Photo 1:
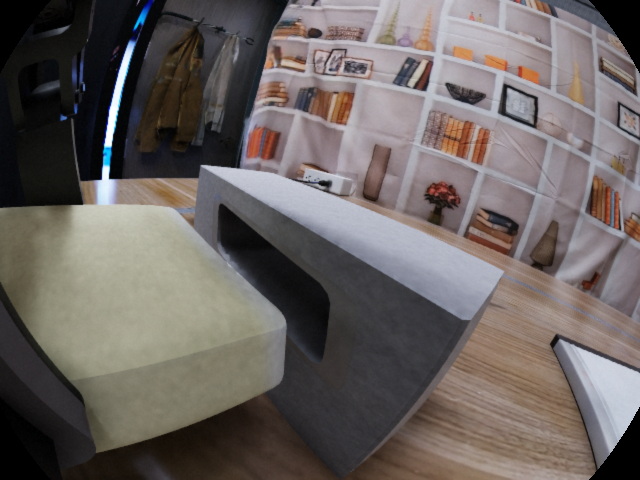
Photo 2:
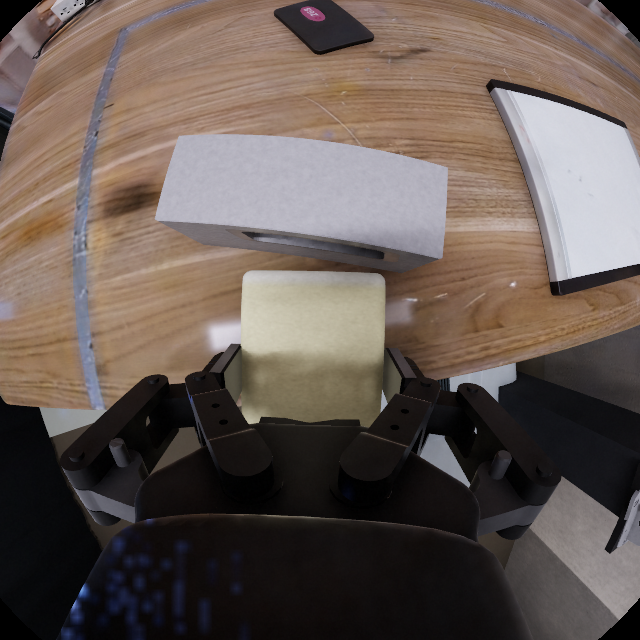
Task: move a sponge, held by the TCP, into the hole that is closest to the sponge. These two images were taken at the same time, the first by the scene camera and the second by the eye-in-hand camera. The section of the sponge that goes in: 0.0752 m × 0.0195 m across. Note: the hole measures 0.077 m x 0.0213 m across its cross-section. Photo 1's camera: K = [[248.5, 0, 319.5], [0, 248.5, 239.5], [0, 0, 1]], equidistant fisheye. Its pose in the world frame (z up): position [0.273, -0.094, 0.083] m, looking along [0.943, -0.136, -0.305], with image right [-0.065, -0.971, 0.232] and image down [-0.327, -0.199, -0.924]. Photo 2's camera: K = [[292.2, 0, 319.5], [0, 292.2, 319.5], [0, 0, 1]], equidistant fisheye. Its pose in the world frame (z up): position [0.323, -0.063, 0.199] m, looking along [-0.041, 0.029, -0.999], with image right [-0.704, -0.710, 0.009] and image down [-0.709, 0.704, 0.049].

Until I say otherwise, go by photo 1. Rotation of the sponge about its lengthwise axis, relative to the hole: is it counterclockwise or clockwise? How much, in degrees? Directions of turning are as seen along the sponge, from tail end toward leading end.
0.4° counterclockwise
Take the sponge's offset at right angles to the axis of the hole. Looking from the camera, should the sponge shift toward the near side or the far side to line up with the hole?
Far side
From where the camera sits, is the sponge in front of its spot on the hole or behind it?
in front
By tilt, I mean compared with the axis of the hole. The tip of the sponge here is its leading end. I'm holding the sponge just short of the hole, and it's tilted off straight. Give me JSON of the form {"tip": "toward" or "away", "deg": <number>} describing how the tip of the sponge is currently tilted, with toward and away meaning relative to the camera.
{"tip": "away", "deg": 8.4}
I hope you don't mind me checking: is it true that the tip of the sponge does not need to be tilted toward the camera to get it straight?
No
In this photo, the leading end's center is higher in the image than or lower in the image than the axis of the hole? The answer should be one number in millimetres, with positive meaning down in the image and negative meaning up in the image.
1.1
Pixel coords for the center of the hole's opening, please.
(252, 262)
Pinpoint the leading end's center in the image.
(212, 270)
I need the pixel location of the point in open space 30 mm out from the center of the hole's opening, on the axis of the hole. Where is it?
(159, 270)
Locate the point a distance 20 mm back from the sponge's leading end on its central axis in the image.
(145, 276)
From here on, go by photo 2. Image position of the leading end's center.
(316, 272)
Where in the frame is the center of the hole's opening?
(315, 244)
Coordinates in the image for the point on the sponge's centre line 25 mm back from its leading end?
(315, 320)
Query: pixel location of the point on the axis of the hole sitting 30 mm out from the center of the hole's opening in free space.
(306, 300)
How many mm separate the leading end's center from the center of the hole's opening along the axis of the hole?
14.7 mm
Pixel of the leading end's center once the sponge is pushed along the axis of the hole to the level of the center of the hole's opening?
(321, 245)
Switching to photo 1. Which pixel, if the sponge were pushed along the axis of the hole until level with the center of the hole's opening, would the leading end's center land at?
(256, 265)
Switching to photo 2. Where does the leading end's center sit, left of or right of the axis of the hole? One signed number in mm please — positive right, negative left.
3.1
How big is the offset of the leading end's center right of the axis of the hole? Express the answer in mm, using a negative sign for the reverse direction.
3.1
